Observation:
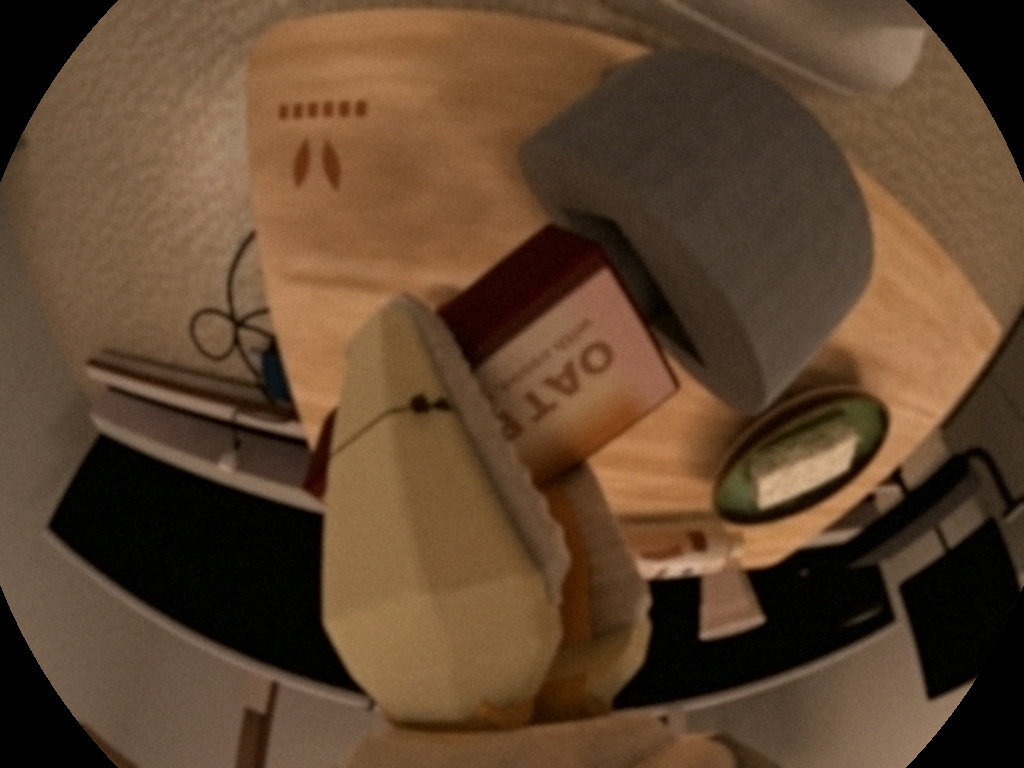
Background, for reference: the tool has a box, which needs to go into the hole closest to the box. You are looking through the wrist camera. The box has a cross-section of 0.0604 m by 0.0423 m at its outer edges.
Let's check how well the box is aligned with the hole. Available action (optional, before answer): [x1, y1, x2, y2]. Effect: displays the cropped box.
[420, 30, 830, 440]
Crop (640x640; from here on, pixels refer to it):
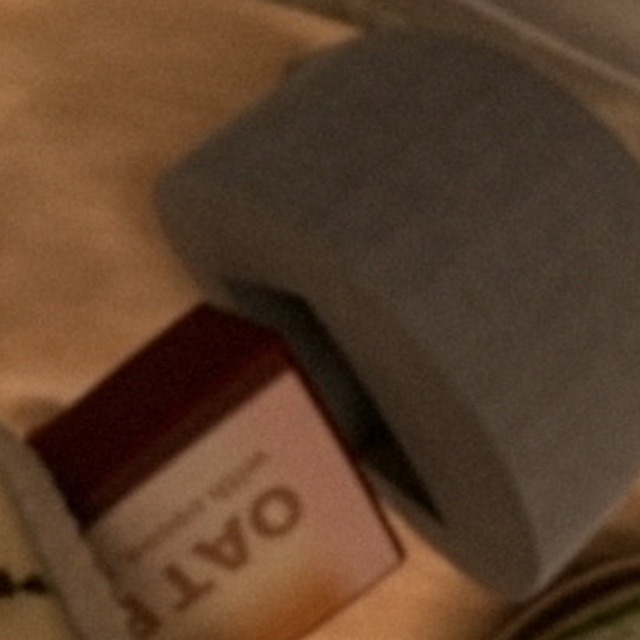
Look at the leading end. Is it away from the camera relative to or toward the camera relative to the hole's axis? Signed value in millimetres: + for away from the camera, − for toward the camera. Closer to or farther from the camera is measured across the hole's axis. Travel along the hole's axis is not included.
-1.9
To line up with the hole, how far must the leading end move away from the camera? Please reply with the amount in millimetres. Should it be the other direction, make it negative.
1.9
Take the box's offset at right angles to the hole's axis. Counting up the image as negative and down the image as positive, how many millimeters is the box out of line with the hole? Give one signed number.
+0.8 mm
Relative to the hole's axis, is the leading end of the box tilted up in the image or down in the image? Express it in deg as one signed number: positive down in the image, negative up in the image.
4
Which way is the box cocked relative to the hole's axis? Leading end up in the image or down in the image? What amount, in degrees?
Down, 4°
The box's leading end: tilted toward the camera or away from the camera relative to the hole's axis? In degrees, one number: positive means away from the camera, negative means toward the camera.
1
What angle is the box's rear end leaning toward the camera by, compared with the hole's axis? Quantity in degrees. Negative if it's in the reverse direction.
1
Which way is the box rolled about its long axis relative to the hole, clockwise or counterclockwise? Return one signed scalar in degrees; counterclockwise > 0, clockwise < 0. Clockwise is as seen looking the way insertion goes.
0
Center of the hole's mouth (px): (334, 395)
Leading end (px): (310, 422)
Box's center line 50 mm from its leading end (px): (127, 564)
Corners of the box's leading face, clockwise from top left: (203, 296), (279, 327), (412, 560), (326, 479)
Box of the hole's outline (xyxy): [214, 274, 449, 531]
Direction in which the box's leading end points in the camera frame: [0.78, -0.60, -0.18]
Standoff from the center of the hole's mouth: 8.5 mm
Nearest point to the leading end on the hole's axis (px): (306, 420)
